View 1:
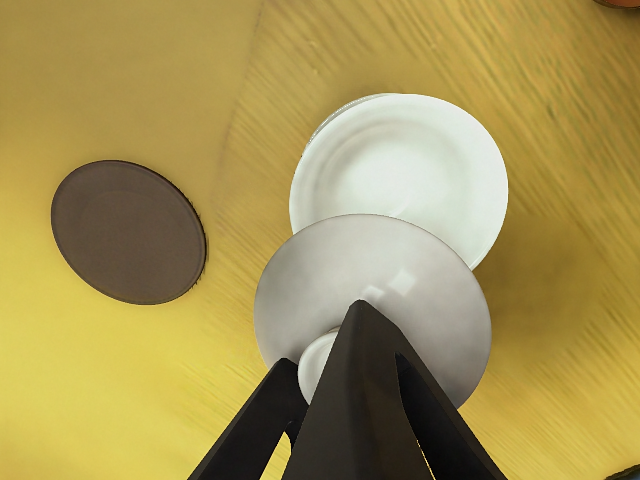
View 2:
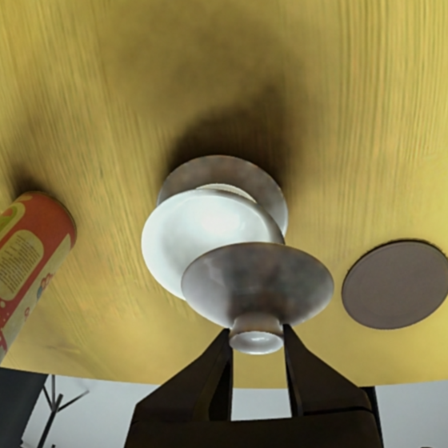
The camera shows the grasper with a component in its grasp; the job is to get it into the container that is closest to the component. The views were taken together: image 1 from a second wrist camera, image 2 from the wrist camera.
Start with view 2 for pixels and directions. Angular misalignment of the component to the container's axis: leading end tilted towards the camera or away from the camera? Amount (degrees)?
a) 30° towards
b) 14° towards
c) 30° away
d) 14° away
b

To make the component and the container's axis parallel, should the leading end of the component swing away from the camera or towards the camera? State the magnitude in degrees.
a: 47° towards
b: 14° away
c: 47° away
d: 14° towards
b
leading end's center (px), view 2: [257, 290]

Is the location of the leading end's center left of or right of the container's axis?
right

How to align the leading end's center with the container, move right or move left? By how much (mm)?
left, 26.6 mm
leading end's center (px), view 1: [362, 328]
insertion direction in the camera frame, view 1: [0.06, -0.37, 0.93]
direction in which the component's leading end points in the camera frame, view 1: [0.24, -0.19, 0.95]
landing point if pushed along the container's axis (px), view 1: [356, 269]
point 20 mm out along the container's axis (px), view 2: [207, 276]
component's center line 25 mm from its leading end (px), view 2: [256, 336]

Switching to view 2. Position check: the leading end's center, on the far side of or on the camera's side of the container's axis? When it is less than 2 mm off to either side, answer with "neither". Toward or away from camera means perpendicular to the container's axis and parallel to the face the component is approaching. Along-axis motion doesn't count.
camera's side

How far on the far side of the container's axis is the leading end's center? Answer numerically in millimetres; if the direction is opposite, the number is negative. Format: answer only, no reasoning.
-14.9
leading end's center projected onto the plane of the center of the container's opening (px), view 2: [260, 241]
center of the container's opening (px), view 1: [395, 211]

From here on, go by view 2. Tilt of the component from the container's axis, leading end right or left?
left
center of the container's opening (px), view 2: [212, 254]
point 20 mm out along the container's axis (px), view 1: [404, 228]

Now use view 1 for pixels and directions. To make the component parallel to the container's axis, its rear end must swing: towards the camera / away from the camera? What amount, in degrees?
away, 13°

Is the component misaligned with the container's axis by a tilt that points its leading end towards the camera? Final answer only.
no
